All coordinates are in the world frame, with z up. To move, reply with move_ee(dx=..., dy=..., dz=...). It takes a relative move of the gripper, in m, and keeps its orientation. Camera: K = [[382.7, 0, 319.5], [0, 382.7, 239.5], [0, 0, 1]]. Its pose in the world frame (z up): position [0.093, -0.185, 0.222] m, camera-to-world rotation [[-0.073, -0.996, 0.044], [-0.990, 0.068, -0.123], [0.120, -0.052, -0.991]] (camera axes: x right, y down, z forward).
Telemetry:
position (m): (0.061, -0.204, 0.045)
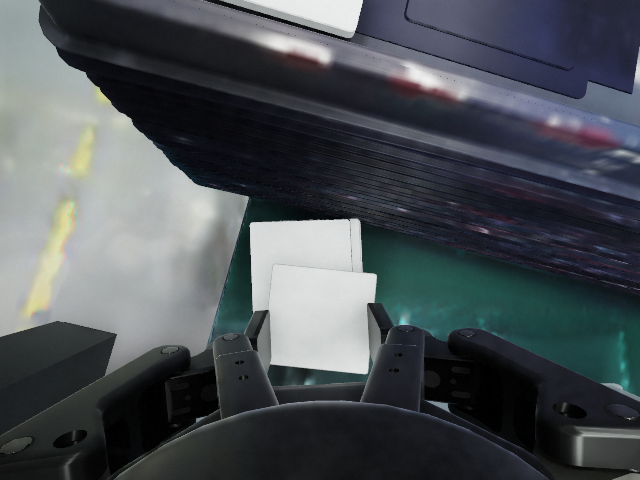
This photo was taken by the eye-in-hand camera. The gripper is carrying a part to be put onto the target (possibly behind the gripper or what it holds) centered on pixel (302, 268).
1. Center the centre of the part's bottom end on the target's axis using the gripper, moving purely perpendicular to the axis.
move_ee(dx=0.023, dy=0.006, dz=0.000)
